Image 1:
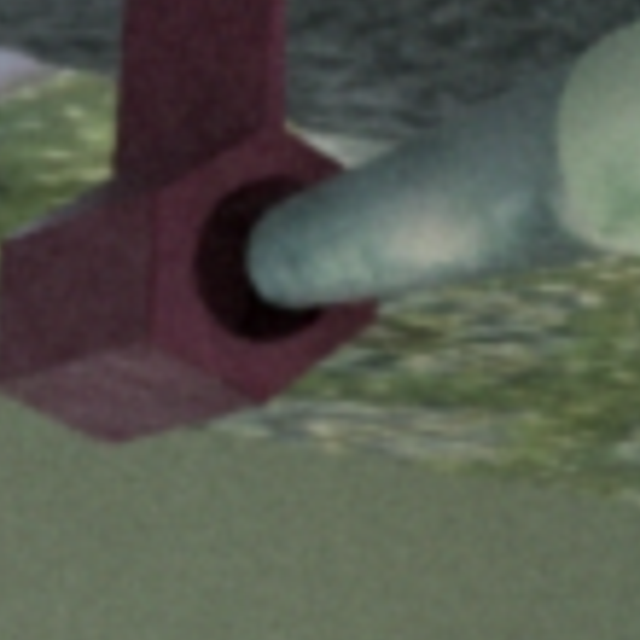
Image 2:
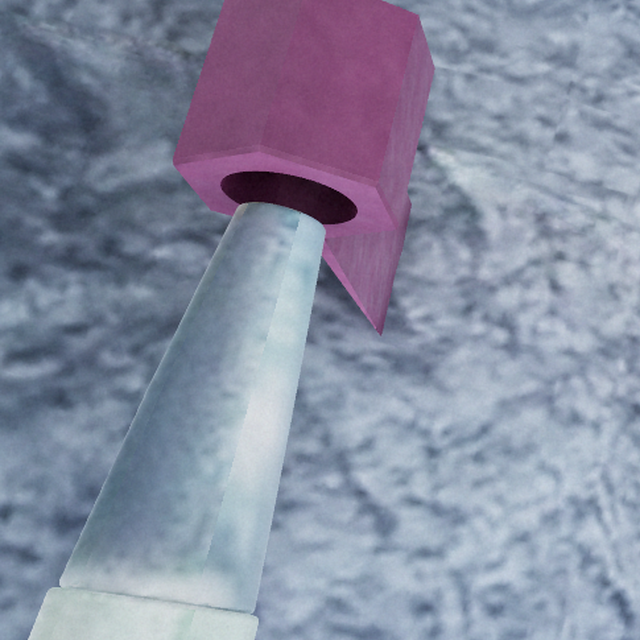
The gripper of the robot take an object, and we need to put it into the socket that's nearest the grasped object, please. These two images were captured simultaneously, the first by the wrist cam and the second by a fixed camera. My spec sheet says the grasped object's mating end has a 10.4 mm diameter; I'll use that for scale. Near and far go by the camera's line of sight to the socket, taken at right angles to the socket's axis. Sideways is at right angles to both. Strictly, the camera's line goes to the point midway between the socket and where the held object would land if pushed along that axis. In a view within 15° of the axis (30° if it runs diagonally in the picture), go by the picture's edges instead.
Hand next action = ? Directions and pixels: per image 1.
Tilt the object's back end 4 degrees closer to the camera, pivoting on its leading end. Then guide it straight in.
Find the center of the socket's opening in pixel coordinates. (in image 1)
(272, 257)
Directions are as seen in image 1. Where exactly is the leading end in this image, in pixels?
(291, 254)
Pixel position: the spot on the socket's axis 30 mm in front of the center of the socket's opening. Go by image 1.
(546, 174)
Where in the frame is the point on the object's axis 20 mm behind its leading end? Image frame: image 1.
(488, 194)
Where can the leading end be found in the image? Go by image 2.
(283, 217)
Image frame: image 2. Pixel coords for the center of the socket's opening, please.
(290, 199)
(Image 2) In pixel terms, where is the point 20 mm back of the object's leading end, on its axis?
(210, 420)
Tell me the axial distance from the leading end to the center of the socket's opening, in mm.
2.1
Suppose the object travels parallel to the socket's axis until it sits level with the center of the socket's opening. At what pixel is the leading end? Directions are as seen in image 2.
(288, 198)
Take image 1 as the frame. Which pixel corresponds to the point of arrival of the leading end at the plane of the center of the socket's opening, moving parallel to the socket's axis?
(273, 259)
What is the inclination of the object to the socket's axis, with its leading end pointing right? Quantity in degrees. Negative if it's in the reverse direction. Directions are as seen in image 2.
4
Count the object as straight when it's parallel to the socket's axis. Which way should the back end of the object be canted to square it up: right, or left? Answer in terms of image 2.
It should be canted right.
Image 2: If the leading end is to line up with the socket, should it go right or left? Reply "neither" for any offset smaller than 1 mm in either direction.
neither
